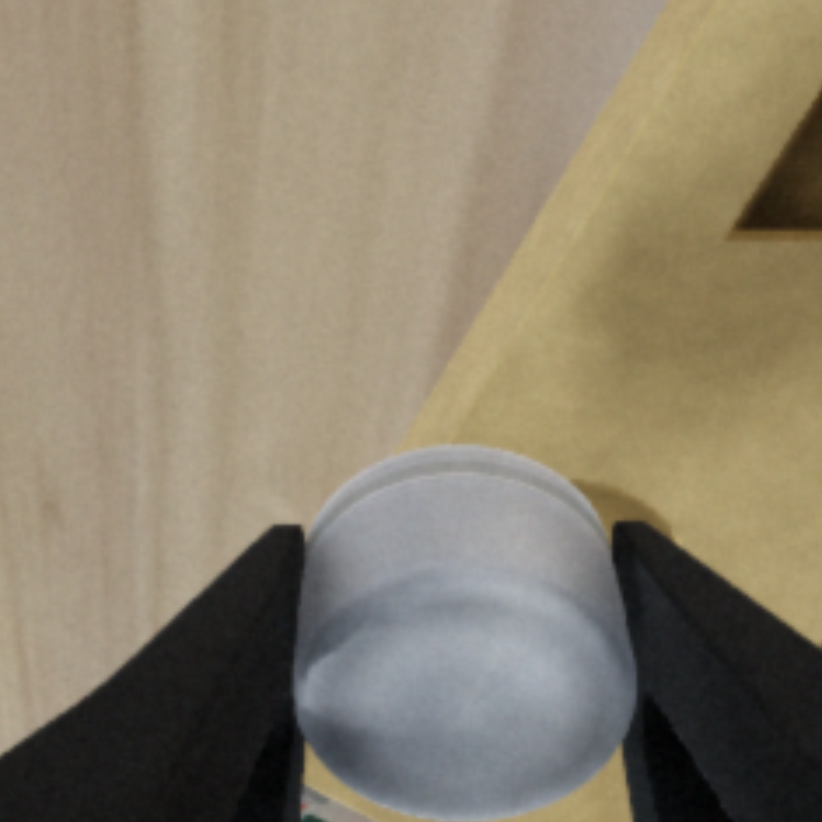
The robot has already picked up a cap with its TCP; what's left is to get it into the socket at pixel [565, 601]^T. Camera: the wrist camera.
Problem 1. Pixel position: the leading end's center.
(456, 575)
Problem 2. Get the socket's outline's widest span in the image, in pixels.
259 px
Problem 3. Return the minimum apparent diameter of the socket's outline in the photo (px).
236 px
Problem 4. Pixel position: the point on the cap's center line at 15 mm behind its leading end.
(463, 699)
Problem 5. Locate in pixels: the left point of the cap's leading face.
(305, 598)
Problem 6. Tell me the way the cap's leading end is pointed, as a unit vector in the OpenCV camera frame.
[0.02, -0.40, 0.92]
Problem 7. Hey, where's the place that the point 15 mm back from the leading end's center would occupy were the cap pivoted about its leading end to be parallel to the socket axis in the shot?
(462, 664)
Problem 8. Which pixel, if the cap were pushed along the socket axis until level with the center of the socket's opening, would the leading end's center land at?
(448, 456)
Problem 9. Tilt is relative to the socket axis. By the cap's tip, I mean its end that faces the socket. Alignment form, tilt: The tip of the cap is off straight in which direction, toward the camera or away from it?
The tip is off straight by 13° toward the camera.
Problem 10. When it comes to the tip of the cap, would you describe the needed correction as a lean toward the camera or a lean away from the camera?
Away
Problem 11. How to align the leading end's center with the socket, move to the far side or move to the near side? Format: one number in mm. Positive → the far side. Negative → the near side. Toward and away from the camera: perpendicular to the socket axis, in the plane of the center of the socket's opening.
+22.6
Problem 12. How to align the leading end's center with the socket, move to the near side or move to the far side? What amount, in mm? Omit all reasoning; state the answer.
far side, 22.6 mm
